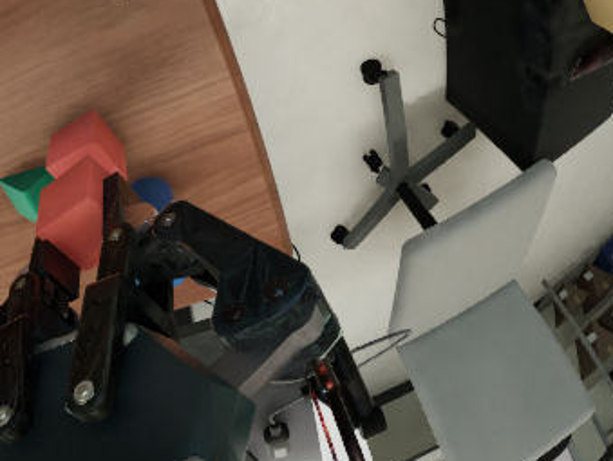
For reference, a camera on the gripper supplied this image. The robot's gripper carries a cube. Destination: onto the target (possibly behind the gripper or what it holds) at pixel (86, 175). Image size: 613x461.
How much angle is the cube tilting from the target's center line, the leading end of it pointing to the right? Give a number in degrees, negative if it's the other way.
-2

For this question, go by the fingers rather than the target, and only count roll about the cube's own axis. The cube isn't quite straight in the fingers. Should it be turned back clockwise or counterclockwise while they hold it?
It should be turned back clockwise, 5 degrees.

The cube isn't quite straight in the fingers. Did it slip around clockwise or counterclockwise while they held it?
It slipped around counterclockwise, 5 degrees.

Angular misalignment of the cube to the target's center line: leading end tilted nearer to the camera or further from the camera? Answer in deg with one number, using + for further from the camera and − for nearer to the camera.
3

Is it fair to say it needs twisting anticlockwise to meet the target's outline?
No

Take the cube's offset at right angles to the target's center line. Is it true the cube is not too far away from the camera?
Yes

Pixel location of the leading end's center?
(86, 192)

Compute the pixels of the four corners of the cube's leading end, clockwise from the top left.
(39, 190), (88, 152), (133, 193), (85, 227)

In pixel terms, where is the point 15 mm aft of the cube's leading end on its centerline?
(87, 214)

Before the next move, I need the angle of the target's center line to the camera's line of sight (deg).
38°

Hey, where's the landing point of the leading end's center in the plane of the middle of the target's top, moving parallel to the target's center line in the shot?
(87, 162)

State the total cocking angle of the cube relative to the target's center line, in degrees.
4°
